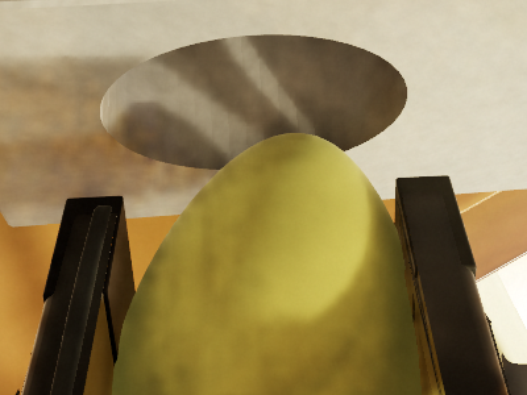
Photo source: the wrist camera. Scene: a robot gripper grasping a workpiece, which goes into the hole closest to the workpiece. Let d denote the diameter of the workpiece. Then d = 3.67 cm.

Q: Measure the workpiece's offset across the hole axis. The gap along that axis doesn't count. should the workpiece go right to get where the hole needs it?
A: no
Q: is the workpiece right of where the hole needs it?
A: yes
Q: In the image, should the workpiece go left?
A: Yes
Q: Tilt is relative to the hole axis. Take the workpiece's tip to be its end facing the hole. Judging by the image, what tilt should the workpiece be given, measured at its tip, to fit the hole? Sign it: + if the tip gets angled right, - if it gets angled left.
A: -11°
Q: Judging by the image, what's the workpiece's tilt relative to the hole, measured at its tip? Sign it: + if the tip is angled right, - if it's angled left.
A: 11°
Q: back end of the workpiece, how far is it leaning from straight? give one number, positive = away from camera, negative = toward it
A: -3°
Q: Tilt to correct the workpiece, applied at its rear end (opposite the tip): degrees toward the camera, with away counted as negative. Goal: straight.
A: -3°
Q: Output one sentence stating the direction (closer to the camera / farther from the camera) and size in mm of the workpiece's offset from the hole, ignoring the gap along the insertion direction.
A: The workpiece is 9 mm farther from the camera.
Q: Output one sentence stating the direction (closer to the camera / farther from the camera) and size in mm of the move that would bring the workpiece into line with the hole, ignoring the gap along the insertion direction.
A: Move it 9 mm closer to the camera.
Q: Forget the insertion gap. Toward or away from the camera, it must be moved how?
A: Toward the camera
